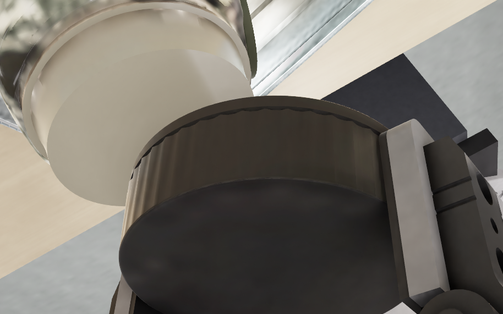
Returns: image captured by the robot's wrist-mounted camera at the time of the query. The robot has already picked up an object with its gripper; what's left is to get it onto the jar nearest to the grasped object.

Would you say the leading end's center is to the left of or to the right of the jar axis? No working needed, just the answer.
right
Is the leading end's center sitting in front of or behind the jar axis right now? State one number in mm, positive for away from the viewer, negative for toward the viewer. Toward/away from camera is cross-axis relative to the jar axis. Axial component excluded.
-3.8
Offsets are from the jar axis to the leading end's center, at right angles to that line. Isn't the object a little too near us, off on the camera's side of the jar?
Yes
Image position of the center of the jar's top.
(157, 135)
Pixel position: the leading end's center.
(273, 196)
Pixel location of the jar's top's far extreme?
(188, 192)
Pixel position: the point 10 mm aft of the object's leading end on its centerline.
(274, 234)
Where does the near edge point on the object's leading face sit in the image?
(242, 96)
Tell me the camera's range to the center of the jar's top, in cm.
16.8 cm
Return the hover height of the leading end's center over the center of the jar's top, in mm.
34.7
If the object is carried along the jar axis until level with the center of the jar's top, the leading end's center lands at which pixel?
(220, 95)
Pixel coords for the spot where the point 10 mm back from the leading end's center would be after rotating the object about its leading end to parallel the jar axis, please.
(291, 231)
